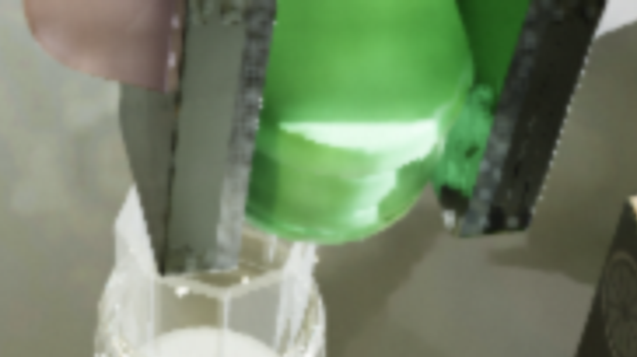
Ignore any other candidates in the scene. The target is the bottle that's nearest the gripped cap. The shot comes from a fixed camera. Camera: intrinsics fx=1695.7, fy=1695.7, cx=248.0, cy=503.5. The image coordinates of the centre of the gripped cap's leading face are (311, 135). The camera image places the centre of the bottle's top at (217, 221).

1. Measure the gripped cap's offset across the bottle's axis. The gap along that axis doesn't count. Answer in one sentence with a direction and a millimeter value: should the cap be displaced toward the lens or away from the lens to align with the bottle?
It should be displaced 8 mm toward the lens.
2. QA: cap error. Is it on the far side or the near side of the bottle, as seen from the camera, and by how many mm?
Far side, 8 mm
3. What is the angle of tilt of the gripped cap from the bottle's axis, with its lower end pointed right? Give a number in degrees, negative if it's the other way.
-6
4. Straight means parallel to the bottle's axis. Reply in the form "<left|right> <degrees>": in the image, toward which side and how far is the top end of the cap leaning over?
right 6
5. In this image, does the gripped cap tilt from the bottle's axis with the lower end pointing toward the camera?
No
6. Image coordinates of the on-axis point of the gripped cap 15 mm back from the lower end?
(339, 45)
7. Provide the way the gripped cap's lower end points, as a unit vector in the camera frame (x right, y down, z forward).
[-0.14, 0.35, 0.93]
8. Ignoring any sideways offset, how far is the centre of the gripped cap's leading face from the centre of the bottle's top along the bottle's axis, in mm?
5 mm
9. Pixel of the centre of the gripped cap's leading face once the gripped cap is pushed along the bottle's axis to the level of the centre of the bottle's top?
(307, 169)
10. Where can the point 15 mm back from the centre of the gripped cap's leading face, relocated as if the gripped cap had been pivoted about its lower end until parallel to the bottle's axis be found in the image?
(325, 18)
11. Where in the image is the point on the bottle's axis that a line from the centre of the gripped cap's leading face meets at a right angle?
(219, 188)
